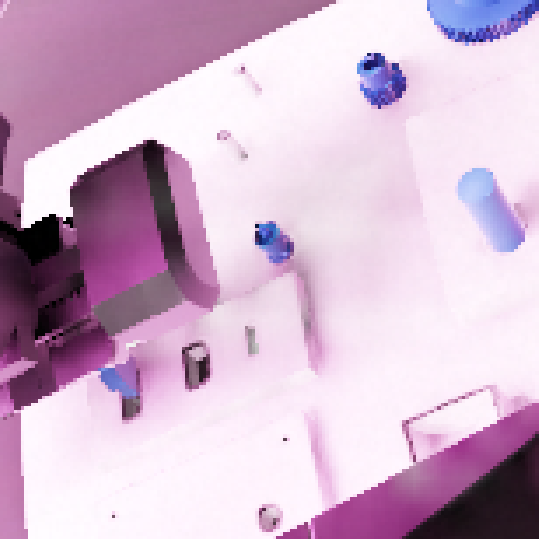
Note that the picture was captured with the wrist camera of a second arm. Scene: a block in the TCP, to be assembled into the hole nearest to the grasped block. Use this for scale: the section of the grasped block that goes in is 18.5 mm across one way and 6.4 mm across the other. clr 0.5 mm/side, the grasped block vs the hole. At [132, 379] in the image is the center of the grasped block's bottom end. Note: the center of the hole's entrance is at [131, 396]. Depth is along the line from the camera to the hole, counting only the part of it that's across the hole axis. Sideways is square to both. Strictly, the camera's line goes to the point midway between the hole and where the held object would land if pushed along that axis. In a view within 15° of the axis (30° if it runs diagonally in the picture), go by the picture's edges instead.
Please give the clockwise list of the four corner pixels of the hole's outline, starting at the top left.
[122, 380], [135, 373], [139, 412], [126, 418]
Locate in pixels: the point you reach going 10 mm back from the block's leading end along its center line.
[119, 368]
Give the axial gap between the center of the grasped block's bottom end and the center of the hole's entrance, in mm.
1.2
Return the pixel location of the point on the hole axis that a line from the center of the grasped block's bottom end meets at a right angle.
[129, 394]
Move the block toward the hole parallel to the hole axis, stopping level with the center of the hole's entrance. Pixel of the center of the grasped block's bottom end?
[133, 380]
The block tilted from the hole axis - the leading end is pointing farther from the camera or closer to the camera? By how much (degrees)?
Hard to tell from this view: somewhere between 11° closer and 16° farther. A closer look or another angle would help.
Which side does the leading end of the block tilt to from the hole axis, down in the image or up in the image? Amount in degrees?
Unclear from this view: somewhere between 8° up and 20° down. A closer look or another angle would help.
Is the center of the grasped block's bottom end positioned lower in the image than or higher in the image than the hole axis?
higher
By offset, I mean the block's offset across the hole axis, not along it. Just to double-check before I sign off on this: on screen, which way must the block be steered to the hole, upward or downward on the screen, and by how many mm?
Downward, 6.4 mm
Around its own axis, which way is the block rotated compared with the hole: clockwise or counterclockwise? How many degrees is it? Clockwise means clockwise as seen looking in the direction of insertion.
Hard to tell from this view: somewhere between 19° clockwise and 10° counterclockwise. I'd look again from closer, or from another side.
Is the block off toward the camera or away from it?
away
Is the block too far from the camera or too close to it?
Too far from the camera, by 3.8 mm.
